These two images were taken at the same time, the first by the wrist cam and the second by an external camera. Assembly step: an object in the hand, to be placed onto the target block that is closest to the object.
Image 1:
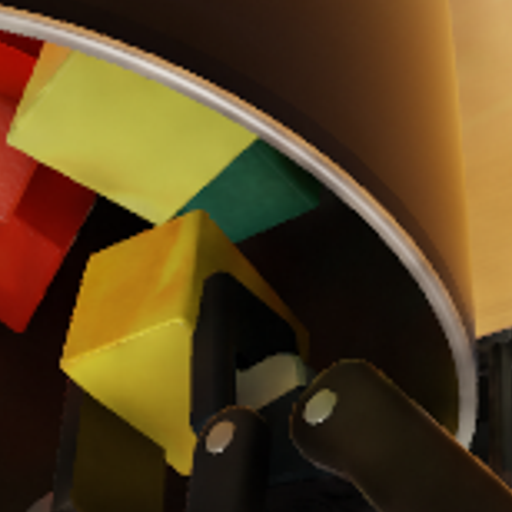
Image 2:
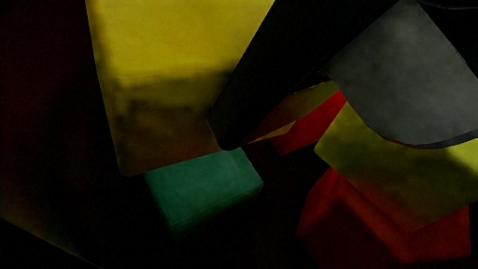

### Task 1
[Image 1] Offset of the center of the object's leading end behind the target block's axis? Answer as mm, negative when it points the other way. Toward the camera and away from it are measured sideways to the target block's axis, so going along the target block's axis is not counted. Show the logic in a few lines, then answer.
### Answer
Image 1: leading end at (201,294), target block at (221,190)
Image 2: leading end at (195,104), target block at (197,162)
Let g be the gap along the axis, d the offset away from image 1's camera, and s the offset to the right in image 1
s ≈ -0.1 mm
In image 1 it looks 21.4 mm out along the axis: 0.73 g + 0.69 d = 21.4
In image 2 it looks -2.5 mm across the axis (right is positive): -0.97 d - 0.25 s = -2.5
Solving: g = 26.9 mm, d = 2.6 mm
=> 2.6
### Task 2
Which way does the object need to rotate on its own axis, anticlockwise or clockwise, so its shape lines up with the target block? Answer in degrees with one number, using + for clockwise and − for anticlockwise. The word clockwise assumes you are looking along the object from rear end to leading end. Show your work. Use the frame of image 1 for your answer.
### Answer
Across its leading end, its midline runs from (147,316) to (259,271)
Matched to the target block, that would run from (150,319) to (256,267)
So it's rolled about 5° clockwise
=> -5
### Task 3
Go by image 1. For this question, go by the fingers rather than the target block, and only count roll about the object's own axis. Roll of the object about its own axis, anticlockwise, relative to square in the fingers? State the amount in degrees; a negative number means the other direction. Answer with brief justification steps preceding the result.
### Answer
Across its leading end, its midline runs from (147,316) to (259,271)
Square in the fingers, that would run from (152,320) to (255,266)
So it's rolled about 7° clockwise
=> -7
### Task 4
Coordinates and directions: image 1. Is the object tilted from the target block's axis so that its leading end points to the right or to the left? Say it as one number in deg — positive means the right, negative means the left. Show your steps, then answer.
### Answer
Leading end at (201,294)
20 mm back along its center line: (189,370)
If it were straight, that would be at (186,376)
The difference has a component of 1.6 px to the right
At about 5.26 px/mm, that's 1.6 / 5.26 = 0.3 mm
Its rear end leans asin(0.3 / 20) = 1° that way, so its leading end points to the left
=> -1
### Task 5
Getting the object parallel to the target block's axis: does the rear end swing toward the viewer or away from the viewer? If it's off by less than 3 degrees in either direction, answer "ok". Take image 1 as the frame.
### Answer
Away
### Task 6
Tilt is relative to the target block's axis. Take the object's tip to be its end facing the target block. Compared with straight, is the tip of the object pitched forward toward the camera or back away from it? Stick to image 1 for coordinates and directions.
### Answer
The tip is pitched back away from the camera.
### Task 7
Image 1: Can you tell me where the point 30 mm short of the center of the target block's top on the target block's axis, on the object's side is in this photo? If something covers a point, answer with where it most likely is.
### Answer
(201,298)
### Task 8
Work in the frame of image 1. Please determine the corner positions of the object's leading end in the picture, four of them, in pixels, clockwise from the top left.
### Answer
(86,254), (201,202), (311,332), (202,371)
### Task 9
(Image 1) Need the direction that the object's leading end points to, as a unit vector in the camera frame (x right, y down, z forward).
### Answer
[0.10, -0.74, 0.66]
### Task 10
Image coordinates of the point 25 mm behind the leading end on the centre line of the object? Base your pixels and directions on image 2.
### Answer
(216,19)
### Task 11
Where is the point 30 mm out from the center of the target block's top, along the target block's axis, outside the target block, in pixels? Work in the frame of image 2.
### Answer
(206,99)
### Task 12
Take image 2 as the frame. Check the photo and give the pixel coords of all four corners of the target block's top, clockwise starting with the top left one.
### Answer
(129,141), (219,110), (266,184), (169,231)
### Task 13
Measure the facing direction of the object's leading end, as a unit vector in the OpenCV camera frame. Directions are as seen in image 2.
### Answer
[-0.26, 0.51, 0.82]
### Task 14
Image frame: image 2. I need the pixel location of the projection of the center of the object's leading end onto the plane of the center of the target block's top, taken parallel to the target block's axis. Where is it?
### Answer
(190,159)
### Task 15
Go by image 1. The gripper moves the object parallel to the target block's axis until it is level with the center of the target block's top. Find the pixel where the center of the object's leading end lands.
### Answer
(219,198)
